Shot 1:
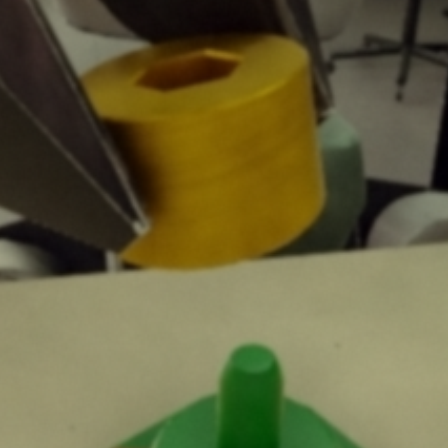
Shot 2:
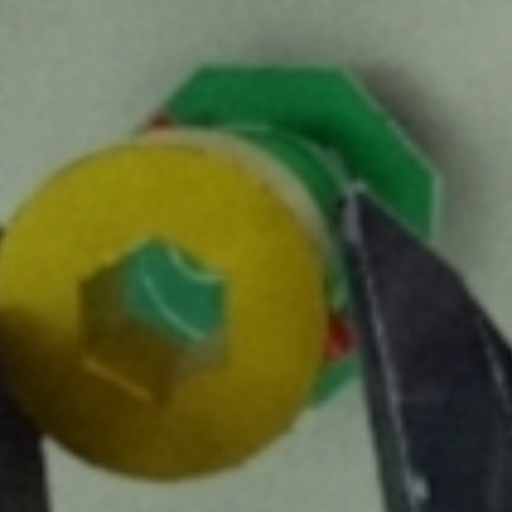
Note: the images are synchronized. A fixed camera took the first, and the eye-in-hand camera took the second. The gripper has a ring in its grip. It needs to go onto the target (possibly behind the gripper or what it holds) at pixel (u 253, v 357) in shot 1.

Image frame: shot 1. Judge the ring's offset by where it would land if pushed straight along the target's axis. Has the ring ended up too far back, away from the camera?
No

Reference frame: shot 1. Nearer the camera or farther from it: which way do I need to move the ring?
Farther from it.

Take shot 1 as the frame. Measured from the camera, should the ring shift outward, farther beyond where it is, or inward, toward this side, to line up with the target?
Outward

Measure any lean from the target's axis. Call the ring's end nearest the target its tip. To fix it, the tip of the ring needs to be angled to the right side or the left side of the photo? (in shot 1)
It needs to be angled to the left side.

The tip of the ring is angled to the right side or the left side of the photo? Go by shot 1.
It is angled to the right side.

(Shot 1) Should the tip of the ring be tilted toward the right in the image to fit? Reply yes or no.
no

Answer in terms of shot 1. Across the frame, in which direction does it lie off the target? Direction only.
left

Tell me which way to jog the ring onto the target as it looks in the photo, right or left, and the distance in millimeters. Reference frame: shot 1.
Right, 5.6 millimeters

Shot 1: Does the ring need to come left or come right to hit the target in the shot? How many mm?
Right, 5.6 mm
